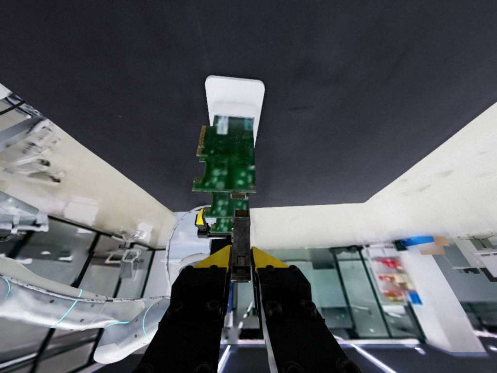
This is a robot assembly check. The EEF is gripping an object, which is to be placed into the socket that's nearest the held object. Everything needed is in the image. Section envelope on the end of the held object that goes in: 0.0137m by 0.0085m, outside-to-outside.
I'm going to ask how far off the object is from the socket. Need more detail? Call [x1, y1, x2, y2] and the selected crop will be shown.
[180, 150, 310, 280]
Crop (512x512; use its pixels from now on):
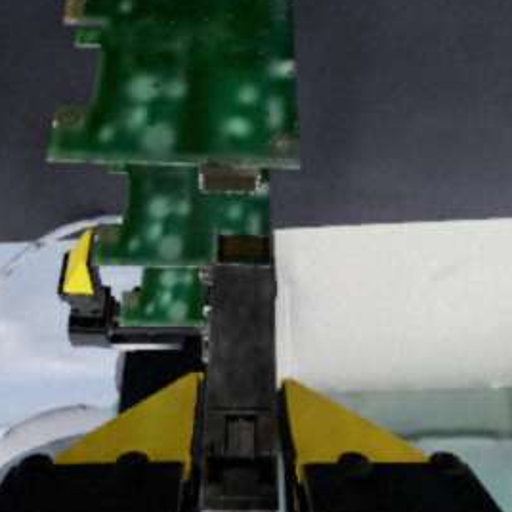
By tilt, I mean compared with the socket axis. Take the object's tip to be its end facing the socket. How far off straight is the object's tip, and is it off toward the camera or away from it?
6°, away from the camera
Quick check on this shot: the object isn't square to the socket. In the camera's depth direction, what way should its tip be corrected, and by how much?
Toward the camera, 6°
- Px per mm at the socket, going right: 3.9
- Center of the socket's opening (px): (229, 183)
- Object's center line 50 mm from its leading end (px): (239, 474)
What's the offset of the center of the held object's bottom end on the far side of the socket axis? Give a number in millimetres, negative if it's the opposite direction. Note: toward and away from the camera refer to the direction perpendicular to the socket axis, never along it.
-9.9
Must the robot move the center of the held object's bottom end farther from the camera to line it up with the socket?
Yes
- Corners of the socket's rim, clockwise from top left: (202, 173), (258, 175), (255, 192), (202, 190)
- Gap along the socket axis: 17.7 mm
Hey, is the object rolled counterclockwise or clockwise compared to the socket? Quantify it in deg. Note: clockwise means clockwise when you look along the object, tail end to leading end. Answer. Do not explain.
0°
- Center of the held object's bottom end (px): (243, 231)
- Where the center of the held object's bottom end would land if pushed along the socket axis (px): (244, 164)
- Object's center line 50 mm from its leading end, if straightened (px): (242, 477)
